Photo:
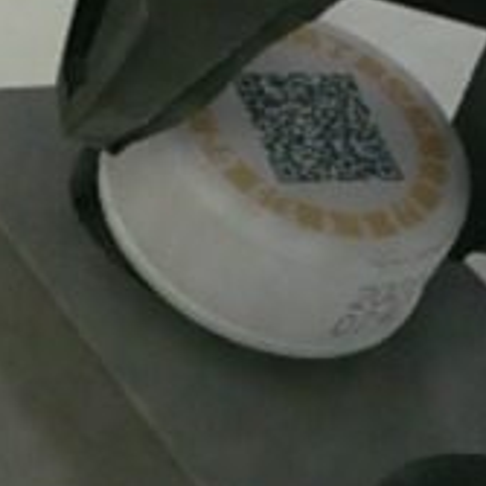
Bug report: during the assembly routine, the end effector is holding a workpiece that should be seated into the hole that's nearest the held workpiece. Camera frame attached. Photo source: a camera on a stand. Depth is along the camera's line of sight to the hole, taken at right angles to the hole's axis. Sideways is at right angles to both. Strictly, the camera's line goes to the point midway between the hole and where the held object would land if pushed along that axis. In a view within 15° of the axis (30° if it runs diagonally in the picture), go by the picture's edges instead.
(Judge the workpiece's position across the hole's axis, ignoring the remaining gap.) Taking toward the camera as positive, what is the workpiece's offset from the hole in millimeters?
3.7 mm

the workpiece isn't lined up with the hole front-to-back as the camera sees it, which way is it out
forward, toward the camera

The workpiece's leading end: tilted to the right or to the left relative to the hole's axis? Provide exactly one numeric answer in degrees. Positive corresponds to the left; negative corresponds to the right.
+4.6

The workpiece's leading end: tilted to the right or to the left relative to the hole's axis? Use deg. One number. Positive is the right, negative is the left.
-4.6

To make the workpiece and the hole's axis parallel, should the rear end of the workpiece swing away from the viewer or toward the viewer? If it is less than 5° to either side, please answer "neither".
away

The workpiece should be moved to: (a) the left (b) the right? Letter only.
a
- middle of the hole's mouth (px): (231, 228)
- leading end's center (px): (259, 217)
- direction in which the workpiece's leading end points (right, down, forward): [-0.27, 0.67, 0.69]
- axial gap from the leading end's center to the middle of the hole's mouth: 4.5 mm
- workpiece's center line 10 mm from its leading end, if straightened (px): (301, 128)
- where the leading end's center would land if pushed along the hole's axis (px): (241, 255)
